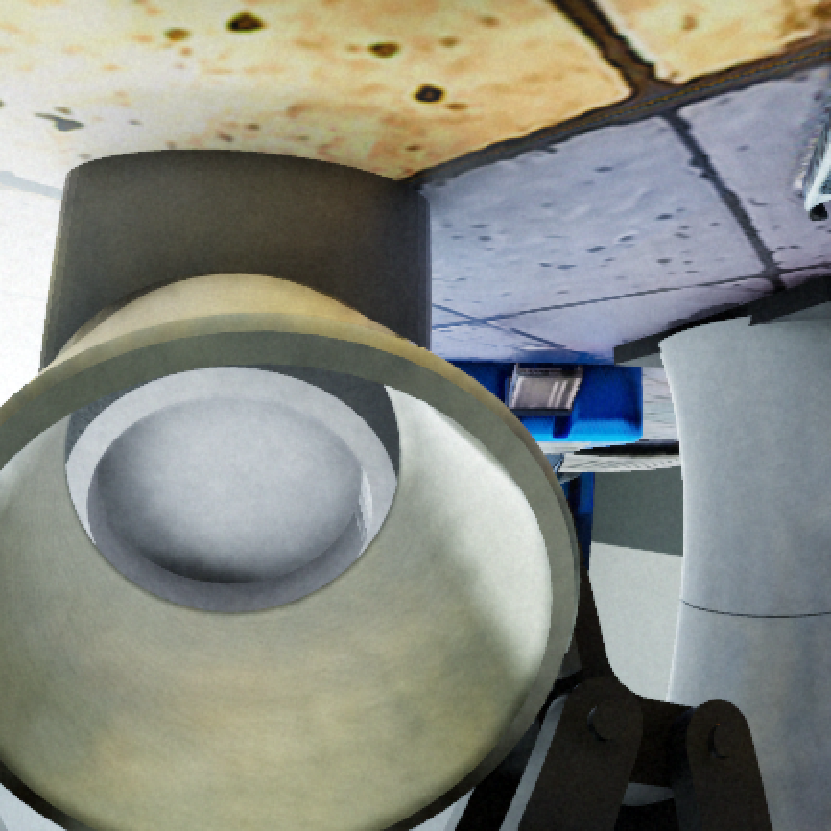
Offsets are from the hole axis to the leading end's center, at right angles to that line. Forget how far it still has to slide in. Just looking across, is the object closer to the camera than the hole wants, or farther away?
closer
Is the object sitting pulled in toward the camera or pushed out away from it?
Pulled in toward the camera, 35.0 mm.
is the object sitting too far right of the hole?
yes
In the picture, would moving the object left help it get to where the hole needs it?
Yes
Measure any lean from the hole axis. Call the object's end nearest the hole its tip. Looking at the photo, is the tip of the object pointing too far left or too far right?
It's pointing too far left.
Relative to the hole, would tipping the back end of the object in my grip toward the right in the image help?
No
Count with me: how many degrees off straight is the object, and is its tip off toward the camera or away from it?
14 degrees, away from the camera.
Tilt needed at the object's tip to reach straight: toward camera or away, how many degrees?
Toward, 14°
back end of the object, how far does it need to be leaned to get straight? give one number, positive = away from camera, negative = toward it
+14°
